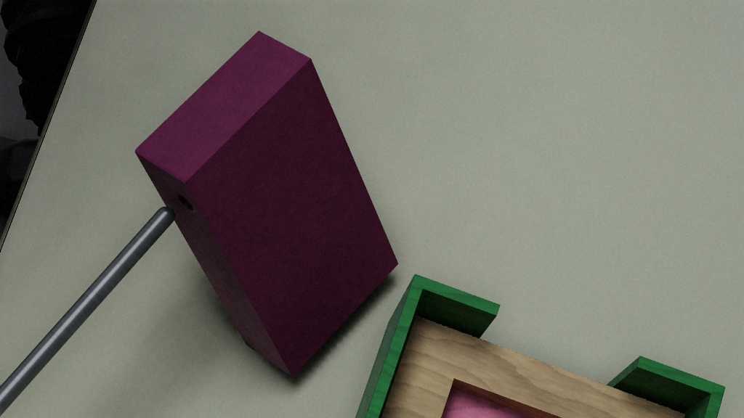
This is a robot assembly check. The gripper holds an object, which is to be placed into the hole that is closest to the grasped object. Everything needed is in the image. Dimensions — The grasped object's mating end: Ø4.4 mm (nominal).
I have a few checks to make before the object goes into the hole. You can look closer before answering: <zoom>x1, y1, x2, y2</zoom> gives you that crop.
<zoom>70, 150, 250, 330</zoom>
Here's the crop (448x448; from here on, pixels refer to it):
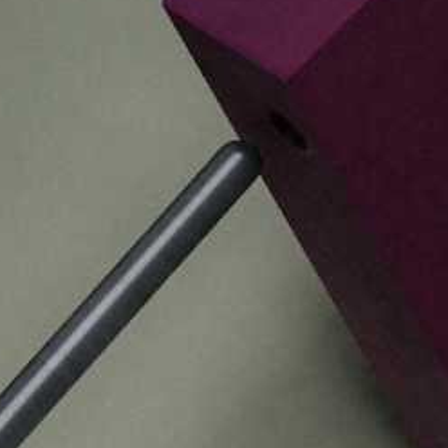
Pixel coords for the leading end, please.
(253, 146)
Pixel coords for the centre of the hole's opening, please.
(287, 130)
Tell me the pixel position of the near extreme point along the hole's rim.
(292, 125)
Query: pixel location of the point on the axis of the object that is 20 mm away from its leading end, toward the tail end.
(113, 304)
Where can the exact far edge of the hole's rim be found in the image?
(282, 135)
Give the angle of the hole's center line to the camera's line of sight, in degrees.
76
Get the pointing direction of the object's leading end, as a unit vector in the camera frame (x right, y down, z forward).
[0.60, -0.72, 0.36]
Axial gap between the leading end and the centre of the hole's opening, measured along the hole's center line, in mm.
2 mm
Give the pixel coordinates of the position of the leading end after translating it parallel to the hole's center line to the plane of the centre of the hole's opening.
(264, 135)
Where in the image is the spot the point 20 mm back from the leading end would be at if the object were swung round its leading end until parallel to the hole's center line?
(101, 296)
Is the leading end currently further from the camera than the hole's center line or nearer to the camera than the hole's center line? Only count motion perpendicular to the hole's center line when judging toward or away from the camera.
Further
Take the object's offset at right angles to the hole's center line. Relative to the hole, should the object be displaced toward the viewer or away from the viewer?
Toward the viewer
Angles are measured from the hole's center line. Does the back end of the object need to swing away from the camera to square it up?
Yes
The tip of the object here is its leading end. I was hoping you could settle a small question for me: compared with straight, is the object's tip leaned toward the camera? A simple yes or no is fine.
No
